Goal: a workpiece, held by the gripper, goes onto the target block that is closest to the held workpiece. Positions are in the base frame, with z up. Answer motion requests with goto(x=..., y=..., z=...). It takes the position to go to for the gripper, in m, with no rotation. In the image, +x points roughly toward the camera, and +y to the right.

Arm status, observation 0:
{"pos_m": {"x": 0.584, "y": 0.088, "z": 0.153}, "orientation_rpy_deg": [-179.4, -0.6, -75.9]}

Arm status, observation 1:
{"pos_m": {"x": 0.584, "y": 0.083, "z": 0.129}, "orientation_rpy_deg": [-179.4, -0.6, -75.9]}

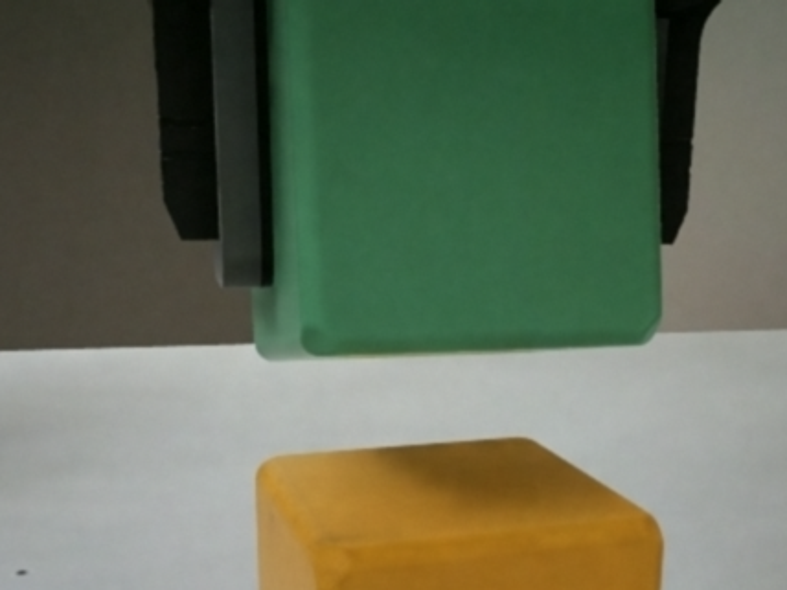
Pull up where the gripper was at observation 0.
{"x": 0.584, "y": 0.088, "z": 0.153}
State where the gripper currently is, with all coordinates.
{"x": 0.584, "y": 0.083, "z": 0.129}
